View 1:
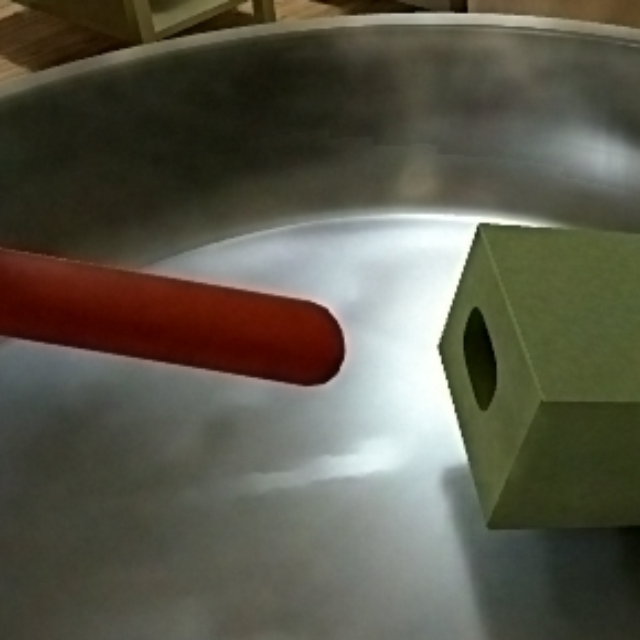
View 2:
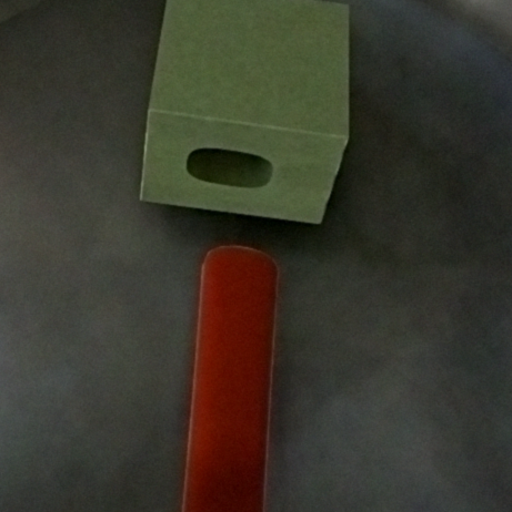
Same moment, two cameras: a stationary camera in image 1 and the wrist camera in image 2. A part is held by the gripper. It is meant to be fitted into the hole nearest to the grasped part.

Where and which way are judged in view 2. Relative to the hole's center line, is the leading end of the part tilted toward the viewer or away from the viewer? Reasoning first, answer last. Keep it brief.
If it were straight, the part would be seen about 55° from end-on
It's seen about 45° from end-on
Its back end leans 55 - 45 = 10° toward the viewer, so its leading end points away from the viewer
Answer: away
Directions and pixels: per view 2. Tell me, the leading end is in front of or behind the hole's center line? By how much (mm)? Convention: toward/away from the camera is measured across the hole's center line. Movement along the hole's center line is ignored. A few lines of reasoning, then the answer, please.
View 2: leading end at [241, 253], hole at [229, 168]
View 1: leading end at [340, 347], hole at [479, 358]
Let g be the gap along the axis, d the offset away from view 2's camera, and s the offset to the right in view 2
s ≈ 4.4 mm
In view 2 it looks 18.4 mm out along the axis: 0.77 g + 0.64 d - 0.01 s = 18.4
In view 1 it looks -1.1 mm across the axis (down is positive): 0.76 d + 0.65 s = -1.1
Solving: g = 28.3 mm, d = -5.2 mm
Answer: in front, 5.2 mm
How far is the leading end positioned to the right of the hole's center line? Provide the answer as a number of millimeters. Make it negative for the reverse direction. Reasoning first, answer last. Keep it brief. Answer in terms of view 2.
Leading end at [241, 253], hole at [229, 168]
Gap along the axis ≈ 28.3 mm
Pushed straight in, it lands at [249, 155]
Its miss has a component of 18.6 px to the right
Scale that way ≈ 4.19 px/mm
Offset = 18.6 / 4.19 = 4.4 mm
Answer: 4.4
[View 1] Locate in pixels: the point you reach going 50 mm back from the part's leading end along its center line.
[36, 297]
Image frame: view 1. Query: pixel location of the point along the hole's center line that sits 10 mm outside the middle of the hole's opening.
[429, 356]
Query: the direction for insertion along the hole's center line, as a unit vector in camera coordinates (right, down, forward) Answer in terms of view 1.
[0.95, 0.06, 0.31]
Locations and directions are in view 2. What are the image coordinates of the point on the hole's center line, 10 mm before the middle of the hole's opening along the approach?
[226, 200]
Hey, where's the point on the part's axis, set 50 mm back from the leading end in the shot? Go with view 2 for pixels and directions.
[227, 446]
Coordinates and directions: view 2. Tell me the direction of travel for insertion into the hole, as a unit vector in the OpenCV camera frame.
[0.03, -0.77, 0.63]
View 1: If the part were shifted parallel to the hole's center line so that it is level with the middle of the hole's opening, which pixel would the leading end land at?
[492, 352]
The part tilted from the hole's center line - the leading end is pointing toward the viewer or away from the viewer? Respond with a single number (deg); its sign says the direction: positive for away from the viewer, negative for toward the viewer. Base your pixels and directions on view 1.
7
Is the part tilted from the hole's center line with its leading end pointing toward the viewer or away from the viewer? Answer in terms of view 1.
away
